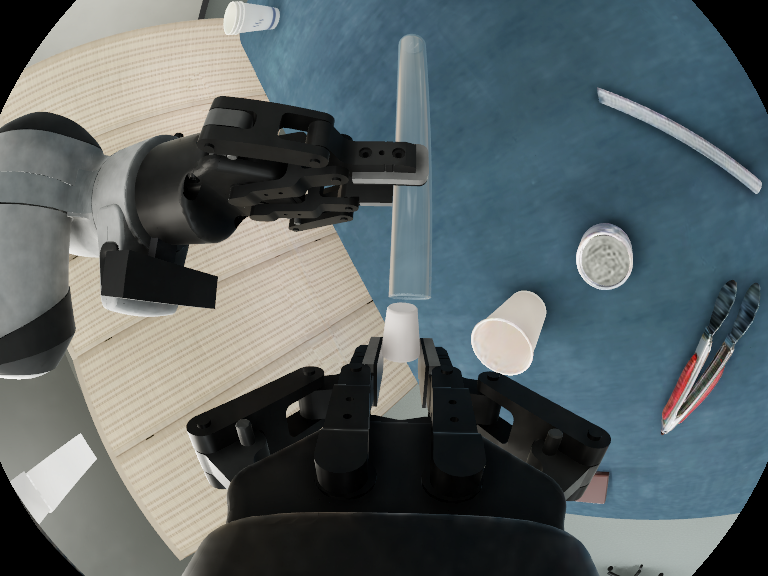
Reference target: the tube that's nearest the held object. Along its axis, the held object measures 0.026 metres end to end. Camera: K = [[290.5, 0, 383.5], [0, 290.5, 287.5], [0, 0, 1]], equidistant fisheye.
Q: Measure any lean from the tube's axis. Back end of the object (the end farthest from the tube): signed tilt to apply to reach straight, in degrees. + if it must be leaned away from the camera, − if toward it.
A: -24°

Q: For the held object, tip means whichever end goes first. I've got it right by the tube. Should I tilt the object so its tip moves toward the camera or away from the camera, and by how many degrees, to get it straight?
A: Tip away from the camera, 24°

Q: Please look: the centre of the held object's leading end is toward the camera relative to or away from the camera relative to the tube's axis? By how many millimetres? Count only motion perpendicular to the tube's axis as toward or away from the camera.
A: Hard to tell from this view: probably between 7.0 mm toward and 16.0 mm away. I'd look again from closer, or from another side.
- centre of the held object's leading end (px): (402, 307)
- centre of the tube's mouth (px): (409, 298)
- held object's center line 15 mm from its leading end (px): (401, 334)
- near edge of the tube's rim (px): (410, 296)
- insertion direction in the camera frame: [0.05, -0.99, 0.12]
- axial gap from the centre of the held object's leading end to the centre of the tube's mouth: 4.6 mm
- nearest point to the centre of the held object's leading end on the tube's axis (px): (409, 307)
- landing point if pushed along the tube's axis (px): (402, 298)
